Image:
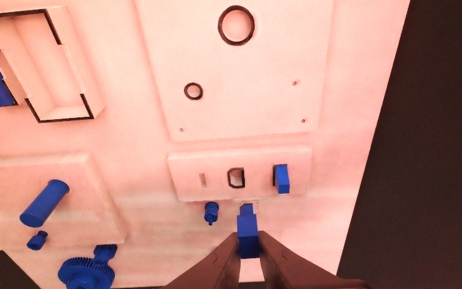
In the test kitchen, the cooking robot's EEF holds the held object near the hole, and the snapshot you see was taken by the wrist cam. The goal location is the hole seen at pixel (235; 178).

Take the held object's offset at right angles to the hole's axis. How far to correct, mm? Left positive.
7.0 mm
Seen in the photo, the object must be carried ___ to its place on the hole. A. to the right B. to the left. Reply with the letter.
B
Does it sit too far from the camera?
No.
